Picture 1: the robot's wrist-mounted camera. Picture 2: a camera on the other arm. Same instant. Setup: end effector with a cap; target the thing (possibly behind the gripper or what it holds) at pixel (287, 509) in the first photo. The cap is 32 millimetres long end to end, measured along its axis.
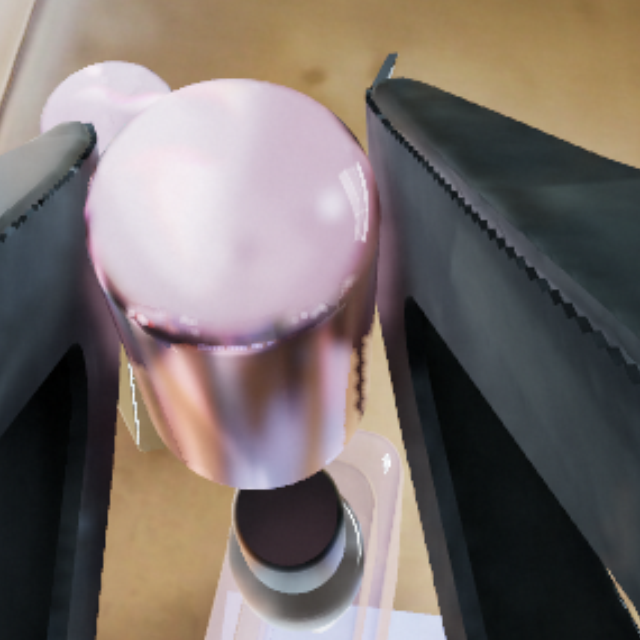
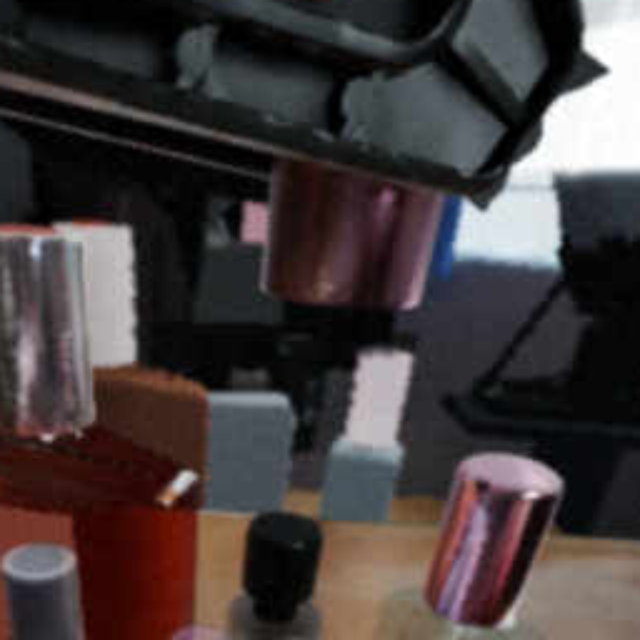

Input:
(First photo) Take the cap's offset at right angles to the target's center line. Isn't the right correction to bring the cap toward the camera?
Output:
Yes

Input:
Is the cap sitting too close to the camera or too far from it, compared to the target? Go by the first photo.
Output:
Too far

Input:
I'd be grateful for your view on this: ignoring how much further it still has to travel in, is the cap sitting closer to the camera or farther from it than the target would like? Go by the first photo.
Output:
farther
